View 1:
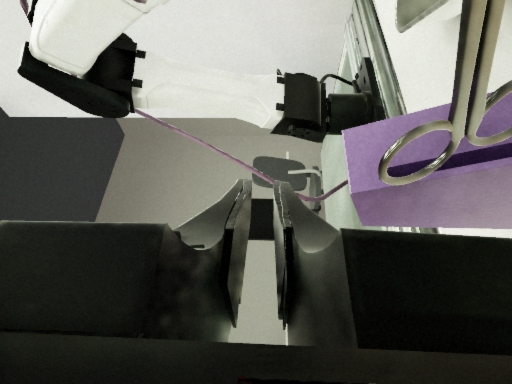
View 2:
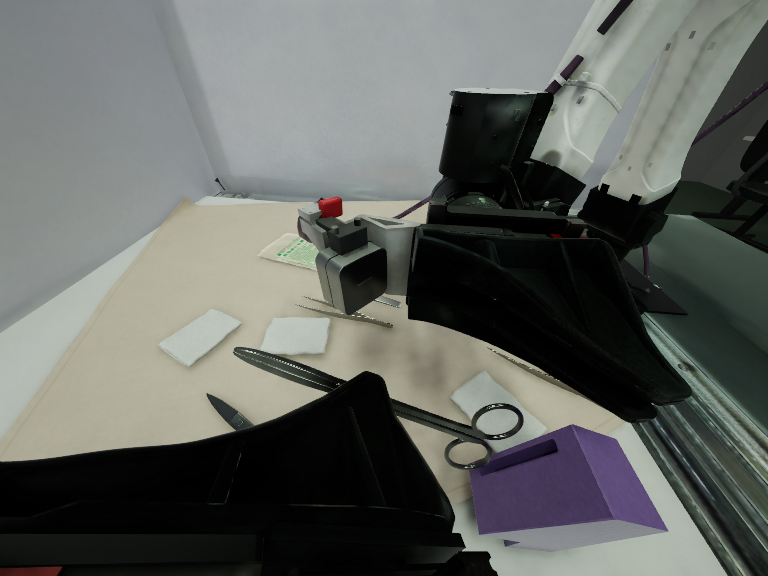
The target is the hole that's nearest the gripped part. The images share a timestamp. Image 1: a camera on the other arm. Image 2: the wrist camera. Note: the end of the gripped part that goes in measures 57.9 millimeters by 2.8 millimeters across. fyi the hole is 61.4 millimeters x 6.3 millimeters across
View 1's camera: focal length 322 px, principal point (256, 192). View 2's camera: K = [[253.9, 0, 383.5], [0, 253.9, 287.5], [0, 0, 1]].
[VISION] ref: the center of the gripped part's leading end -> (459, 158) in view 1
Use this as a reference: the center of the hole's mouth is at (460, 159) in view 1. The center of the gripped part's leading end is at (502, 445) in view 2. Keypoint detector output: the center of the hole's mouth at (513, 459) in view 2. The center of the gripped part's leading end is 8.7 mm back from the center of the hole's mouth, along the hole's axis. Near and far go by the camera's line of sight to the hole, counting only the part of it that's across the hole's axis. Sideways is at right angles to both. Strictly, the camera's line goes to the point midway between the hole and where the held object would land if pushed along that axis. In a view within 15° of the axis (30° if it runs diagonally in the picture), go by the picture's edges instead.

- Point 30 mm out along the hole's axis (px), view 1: (467, 106)
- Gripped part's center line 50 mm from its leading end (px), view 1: (476, 48)
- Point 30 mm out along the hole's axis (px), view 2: (472, 448)
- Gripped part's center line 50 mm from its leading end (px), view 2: (431, 420)
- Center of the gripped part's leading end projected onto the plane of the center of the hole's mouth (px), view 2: (513, 449)
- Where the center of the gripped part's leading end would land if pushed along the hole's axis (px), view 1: (457, 171)
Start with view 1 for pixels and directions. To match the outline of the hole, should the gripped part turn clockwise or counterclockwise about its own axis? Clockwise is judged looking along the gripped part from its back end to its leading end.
Clockwise
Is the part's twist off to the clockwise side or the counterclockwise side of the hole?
counterclockwise
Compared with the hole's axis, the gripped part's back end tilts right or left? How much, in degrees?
Right, 1°
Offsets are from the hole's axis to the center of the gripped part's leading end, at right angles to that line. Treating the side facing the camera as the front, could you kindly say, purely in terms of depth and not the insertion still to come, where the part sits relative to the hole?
In front of it
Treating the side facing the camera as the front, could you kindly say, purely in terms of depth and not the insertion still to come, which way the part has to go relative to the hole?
Toward the back
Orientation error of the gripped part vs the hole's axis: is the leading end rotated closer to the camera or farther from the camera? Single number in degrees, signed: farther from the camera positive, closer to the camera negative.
+3
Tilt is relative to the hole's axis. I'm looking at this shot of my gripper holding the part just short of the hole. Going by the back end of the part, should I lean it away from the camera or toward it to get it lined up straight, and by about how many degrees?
Away from the camera, 3°
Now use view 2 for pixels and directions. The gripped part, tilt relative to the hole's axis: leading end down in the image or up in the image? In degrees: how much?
Down, 3°
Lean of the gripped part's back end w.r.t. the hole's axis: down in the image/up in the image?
Up
